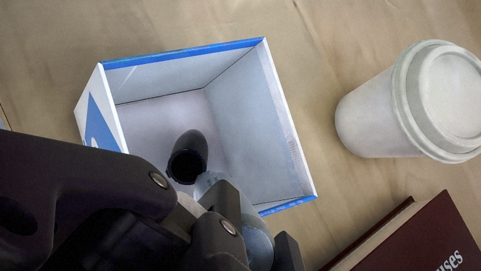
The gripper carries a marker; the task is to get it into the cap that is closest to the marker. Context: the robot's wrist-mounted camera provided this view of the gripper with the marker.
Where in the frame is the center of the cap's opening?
(186, 167)
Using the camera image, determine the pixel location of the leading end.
(209, 186)
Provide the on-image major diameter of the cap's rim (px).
32 px
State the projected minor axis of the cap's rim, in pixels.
29 px
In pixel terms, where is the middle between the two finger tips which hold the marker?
(237, 236)
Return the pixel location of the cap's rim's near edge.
(189, 152)
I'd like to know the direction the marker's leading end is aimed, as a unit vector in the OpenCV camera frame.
[-0.13, -0.07, 0.99]
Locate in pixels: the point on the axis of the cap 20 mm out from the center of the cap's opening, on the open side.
(183, 181)
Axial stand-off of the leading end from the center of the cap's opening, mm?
28.3 mm
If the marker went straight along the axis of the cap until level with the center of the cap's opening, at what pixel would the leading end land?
(211, 165)
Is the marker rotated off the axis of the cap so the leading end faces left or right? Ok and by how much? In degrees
Left, 3.8 degrees
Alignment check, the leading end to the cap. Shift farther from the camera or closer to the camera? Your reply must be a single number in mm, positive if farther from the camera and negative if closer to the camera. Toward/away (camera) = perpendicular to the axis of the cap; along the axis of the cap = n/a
3.6
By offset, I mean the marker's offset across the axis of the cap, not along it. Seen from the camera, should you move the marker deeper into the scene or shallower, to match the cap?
Deeper
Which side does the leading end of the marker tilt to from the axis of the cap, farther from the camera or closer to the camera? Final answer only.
Farther
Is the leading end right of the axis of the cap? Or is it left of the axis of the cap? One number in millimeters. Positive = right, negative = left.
13.6
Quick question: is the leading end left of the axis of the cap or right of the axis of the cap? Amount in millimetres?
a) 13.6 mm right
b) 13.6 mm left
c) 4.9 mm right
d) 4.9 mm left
a
